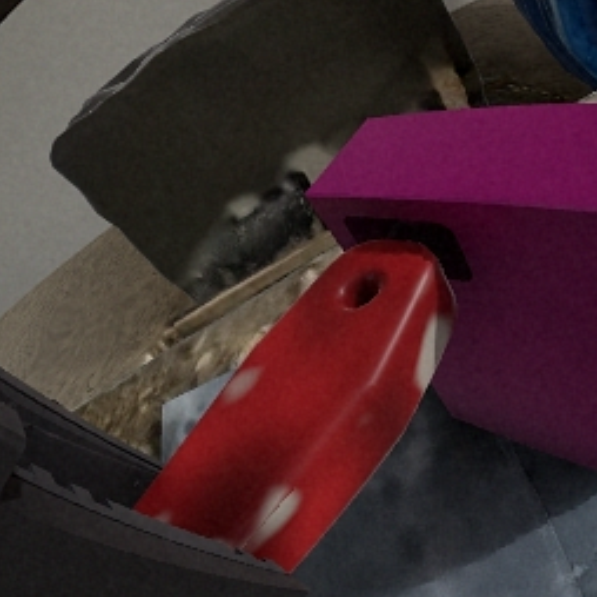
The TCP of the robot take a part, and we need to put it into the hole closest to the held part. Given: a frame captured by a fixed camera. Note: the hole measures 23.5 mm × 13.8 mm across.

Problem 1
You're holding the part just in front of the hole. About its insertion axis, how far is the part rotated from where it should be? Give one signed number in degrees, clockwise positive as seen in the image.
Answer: -3°
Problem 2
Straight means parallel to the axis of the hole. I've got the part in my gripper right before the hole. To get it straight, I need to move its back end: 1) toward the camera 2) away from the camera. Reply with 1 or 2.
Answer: 2
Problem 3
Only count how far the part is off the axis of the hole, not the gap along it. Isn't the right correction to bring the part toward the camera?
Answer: No
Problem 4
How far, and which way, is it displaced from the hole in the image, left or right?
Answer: 2.3 mm right
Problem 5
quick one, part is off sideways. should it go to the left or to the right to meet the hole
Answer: to the left
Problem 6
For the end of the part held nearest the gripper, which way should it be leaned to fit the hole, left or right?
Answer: right
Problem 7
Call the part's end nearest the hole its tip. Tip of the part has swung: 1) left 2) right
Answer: 2
